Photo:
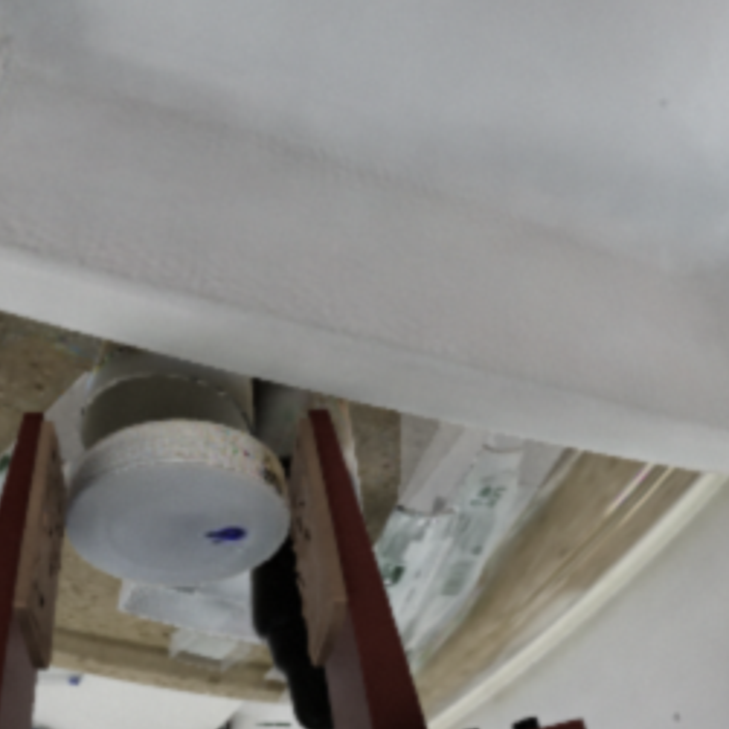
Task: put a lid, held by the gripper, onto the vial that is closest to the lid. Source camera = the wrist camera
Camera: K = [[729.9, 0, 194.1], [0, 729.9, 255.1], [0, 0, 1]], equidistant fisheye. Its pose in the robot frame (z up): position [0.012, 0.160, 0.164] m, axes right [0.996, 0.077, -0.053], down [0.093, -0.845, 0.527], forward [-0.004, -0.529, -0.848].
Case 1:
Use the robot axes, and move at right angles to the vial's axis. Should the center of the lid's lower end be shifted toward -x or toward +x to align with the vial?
-x

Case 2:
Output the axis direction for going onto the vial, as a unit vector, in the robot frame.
[0.00, 0.00, -1.00]

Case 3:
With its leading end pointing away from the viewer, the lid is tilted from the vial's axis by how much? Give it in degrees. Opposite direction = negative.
-1.5

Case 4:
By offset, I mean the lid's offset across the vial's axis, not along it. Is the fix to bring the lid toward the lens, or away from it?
Away from the lens, 5.5 mm.

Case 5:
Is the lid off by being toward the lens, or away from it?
Toward the lens, 5.5 mm.

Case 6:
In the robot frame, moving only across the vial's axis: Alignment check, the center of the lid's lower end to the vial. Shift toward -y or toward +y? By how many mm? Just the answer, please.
-y, 5.5 mm

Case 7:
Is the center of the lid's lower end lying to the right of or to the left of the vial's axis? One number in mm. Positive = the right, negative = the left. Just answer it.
3.6

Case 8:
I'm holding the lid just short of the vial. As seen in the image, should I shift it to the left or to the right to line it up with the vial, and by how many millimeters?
To the left, 3.6 mm

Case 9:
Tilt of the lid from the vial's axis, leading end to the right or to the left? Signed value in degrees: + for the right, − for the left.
-5.4

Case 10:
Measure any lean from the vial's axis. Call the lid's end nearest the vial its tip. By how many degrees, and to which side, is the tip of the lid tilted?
5.4° to the left
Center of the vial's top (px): [165, 438]
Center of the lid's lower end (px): [176, 492]
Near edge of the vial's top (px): [171, 372]
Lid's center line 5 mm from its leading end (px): [177, 512]
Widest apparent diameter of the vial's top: 177 px
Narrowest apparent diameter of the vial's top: 121 px
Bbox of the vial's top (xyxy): [77, 373, 253, 494]
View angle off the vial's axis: 46.5°

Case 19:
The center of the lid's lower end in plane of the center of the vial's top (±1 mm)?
No
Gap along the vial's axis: 19.5 mm
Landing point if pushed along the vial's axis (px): [183, 423]
